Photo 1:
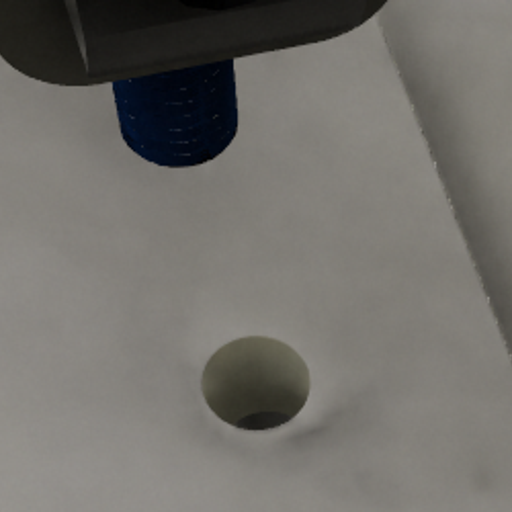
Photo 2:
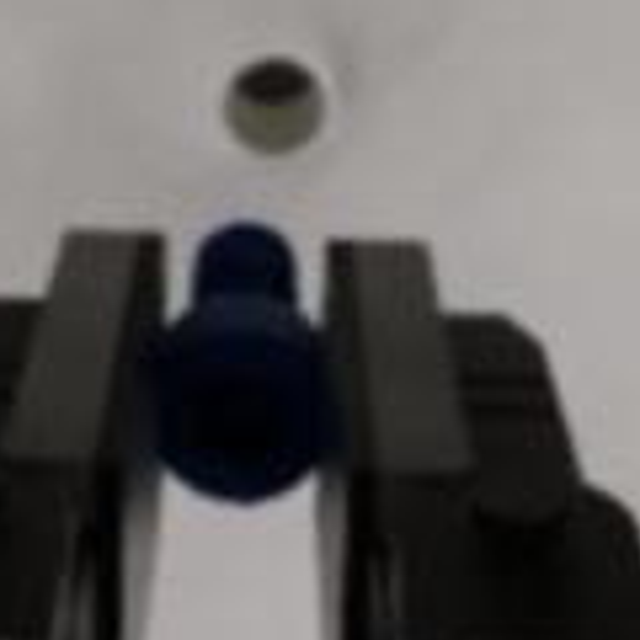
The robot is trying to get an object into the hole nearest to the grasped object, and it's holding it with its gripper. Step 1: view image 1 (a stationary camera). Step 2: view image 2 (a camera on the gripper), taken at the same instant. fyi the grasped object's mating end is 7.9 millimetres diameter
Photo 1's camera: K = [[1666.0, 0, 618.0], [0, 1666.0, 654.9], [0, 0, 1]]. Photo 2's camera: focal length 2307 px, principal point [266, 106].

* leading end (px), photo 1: [179, 121]
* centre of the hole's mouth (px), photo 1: [256, 381]
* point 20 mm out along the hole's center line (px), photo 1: [234, 247]
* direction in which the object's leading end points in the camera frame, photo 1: [-0.15, 0.37, 0.92]
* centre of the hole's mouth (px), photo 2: [274, 107]
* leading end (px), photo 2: [244, 267]
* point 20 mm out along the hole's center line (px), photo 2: [277, 188]
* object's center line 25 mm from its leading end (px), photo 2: [241, 402]
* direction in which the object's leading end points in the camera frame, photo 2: [0.00, -0.29, 0.96]
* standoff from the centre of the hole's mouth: 32 mm
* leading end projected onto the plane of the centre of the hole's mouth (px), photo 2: [244, 126]
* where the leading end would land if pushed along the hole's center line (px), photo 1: [226, 361]

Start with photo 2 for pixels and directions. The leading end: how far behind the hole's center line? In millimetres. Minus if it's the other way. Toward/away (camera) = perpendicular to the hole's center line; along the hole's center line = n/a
2

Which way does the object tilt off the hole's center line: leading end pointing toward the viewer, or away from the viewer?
away

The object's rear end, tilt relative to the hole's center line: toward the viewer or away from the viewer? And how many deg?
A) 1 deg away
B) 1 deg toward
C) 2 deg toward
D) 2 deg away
C

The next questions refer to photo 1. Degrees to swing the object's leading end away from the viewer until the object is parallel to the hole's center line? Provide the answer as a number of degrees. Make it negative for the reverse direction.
1
